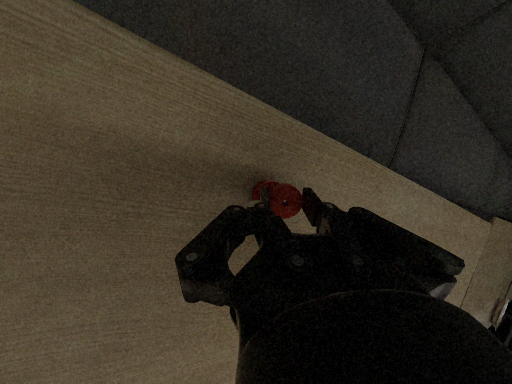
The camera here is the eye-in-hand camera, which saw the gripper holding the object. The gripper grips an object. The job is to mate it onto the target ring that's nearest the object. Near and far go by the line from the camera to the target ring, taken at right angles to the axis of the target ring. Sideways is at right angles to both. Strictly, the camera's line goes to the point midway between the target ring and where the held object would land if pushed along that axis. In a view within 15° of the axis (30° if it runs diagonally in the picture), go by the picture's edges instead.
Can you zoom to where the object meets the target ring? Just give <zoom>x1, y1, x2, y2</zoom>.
<zoom>230, 130, 330, 230</zoom>
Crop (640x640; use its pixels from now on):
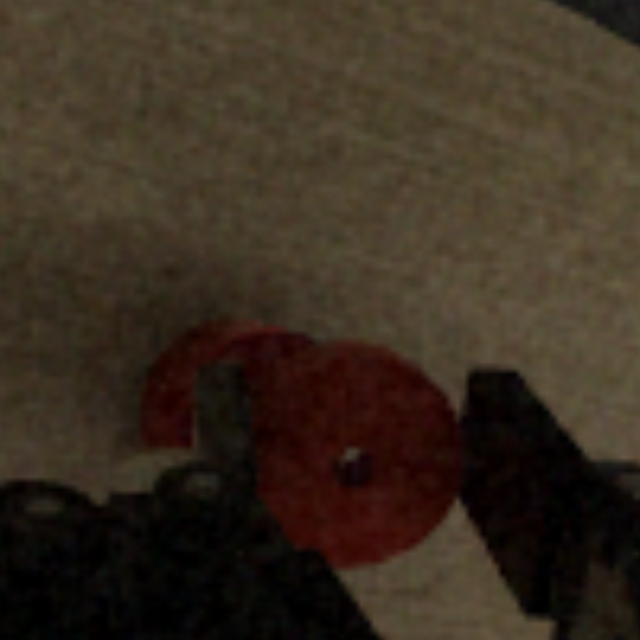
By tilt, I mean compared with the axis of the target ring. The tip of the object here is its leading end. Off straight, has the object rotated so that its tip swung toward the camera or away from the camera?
Away from the camera
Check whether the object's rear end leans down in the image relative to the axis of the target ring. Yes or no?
Yes
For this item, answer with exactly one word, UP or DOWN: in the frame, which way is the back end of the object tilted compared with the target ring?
DOWN
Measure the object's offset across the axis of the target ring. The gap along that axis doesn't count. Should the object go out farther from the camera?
No
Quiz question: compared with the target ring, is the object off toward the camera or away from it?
Away from it
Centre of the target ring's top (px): (269, 430)
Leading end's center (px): (340, 444)
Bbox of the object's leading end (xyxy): [231, 339, 450, 542]
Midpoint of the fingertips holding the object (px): (347, 418)
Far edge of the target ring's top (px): (345, 461)
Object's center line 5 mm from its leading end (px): (346, 456)
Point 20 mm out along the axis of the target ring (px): (332, 457)
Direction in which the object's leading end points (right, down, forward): [-0.03, -0.34, 0.94]
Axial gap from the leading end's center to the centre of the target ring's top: 18 mm
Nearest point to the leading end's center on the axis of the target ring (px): (325, 454)
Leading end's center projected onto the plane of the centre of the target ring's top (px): (283, 421)
